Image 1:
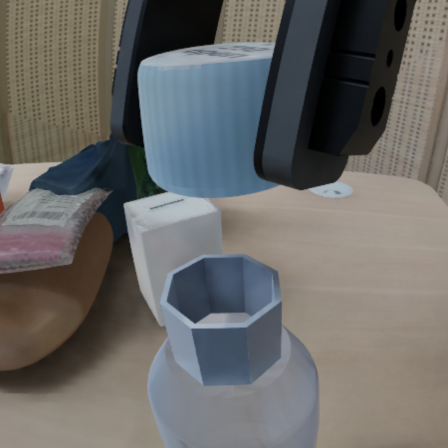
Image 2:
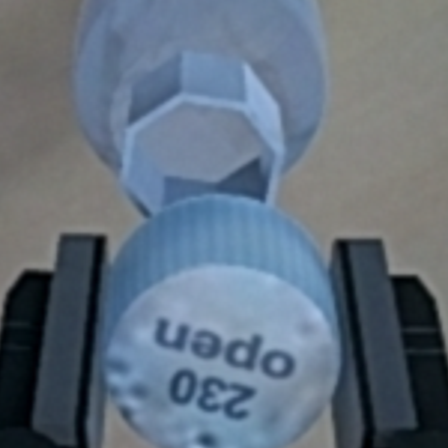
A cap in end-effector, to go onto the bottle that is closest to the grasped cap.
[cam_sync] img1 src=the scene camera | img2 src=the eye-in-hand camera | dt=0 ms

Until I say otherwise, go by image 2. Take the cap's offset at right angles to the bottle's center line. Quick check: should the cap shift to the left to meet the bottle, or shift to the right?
It should shift to the left.

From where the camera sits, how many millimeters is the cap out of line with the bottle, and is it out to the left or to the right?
2 mm, to the right

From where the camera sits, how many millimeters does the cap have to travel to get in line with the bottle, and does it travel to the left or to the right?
2 mm, to the left

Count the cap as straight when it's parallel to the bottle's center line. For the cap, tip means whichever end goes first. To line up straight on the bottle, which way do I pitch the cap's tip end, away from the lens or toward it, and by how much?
Toward the lens, 7°

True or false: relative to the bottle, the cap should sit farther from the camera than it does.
False

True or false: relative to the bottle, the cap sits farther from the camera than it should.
True
